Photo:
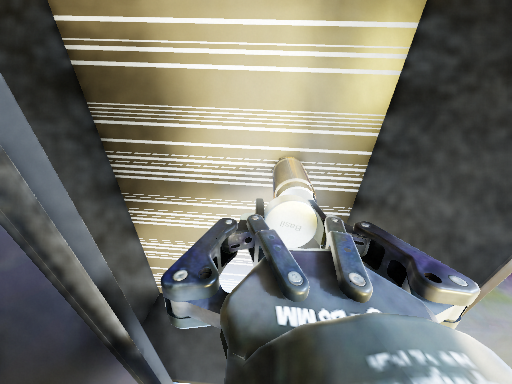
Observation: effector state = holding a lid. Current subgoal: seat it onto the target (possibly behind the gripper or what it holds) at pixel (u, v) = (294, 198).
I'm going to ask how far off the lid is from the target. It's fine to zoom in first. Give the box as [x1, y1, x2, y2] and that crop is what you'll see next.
[200, 160, 320, 280]
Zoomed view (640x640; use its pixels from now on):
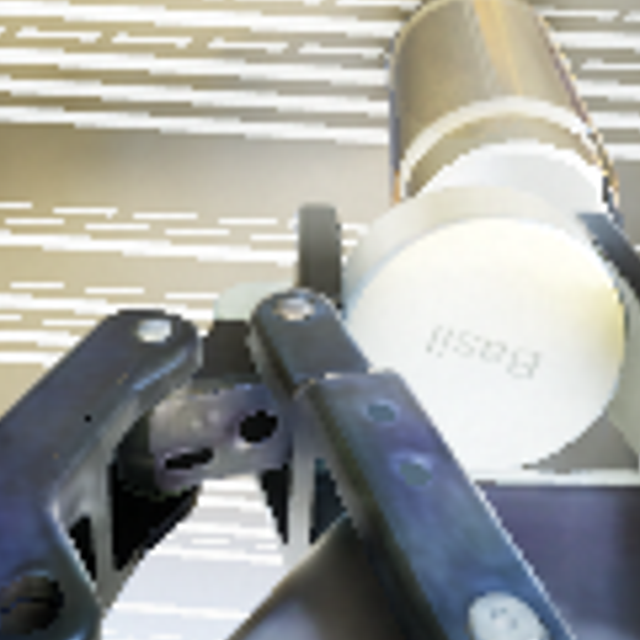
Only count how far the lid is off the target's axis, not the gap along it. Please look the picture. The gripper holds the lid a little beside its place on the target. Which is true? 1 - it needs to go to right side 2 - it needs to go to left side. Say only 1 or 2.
1
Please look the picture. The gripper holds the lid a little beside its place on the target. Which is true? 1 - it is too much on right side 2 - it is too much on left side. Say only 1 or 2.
2
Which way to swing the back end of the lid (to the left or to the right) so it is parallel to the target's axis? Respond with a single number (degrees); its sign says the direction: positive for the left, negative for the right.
6.2
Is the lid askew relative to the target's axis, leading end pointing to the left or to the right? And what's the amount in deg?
6.2 degrees left
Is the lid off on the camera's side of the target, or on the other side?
the camera's side
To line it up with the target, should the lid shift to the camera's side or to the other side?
the other side
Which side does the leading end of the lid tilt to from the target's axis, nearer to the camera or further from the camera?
Further
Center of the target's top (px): [504, 204]
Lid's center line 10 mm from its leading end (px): [478, 339]
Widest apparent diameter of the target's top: 222 px
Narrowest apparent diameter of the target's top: 185 px
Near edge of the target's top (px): [486, 107]
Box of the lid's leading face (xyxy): [332, 182, 603, 424]
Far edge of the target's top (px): [520, 292]
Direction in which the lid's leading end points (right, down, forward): [0.00, -0.33, 0.95]
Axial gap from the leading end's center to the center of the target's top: 34.8 mm
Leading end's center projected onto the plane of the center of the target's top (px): [450, 201]
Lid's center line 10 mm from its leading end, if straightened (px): [473, 348]
